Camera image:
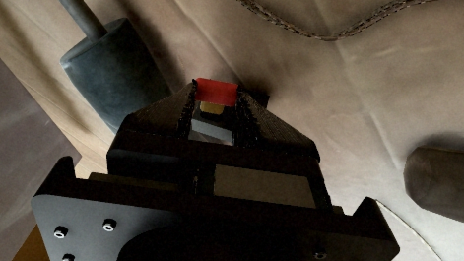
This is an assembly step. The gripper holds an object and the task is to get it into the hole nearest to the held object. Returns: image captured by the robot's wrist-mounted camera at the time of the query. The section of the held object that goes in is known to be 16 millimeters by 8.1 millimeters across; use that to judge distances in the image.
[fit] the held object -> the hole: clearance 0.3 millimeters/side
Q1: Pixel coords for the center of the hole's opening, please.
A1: (211, 115)
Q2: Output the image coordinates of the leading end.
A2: (211, 109)
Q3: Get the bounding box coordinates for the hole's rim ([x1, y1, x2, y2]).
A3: [200, 108, 222, 122]
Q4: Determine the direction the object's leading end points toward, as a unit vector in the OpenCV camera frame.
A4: [-0.11, 0.59, 0.80]
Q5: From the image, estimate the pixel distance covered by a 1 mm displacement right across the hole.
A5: 1.3
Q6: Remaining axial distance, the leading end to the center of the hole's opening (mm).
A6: 10.6 mm
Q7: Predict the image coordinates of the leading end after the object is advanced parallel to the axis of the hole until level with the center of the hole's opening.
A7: (211, 117)
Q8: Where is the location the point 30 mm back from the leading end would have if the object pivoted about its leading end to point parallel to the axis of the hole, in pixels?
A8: (212, 83)
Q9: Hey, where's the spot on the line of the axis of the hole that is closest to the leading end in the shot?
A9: (211, 107)
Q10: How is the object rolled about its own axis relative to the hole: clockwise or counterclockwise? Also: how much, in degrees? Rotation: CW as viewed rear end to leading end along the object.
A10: Counterclockwise, 12 deg
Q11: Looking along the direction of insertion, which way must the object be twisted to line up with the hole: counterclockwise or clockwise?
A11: clockwise
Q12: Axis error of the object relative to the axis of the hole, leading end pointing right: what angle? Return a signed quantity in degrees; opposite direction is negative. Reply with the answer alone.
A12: -6
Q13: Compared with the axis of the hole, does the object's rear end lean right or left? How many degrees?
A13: Right, 6 deg
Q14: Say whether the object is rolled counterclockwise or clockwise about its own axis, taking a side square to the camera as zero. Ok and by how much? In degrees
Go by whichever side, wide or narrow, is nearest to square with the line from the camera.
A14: Counterclockwise, 5 deg
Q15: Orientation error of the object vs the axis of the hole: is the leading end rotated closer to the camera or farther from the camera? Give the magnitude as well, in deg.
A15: Farther, 5 deg
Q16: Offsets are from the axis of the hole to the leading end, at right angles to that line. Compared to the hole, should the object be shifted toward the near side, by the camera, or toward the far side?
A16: Toward the far side, 2.0 mm.
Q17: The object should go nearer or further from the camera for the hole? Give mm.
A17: Further, 2.0 mm.
